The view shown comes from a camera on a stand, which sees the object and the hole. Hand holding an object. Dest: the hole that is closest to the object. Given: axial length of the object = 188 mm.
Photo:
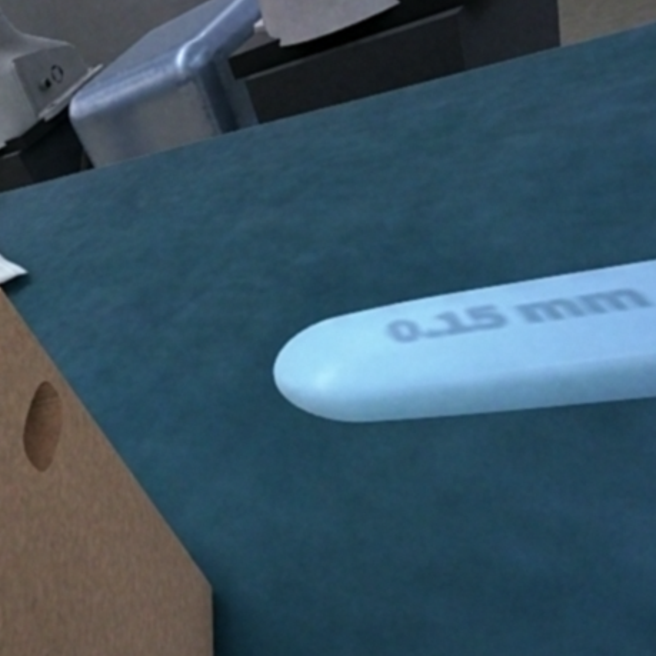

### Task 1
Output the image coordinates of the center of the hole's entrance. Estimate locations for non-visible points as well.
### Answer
x=44, y=424
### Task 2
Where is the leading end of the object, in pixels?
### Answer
x=274, y=376
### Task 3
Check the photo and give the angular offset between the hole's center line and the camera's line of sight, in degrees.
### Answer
59°
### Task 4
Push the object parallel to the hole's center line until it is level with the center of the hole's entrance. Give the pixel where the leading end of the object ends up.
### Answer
x=45, y=427
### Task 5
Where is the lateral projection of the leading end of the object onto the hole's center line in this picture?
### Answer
x=273, y=372
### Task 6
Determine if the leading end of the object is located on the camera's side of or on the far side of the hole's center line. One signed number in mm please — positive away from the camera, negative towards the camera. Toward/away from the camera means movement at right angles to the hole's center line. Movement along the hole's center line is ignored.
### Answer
0.0
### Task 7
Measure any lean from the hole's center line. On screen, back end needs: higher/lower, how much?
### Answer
Higher, 7°
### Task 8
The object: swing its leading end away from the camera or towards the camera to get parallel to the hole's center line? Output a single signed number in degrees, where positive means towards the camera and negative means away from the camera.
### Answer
-7
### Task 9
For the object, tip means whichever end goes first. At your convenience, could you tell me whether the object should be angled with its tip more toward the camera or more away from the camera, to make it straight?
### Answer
Away
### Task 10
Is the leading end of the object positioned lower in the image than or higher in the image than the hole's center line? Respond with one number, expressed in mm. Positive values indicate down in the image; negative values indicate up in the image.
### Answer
0.5
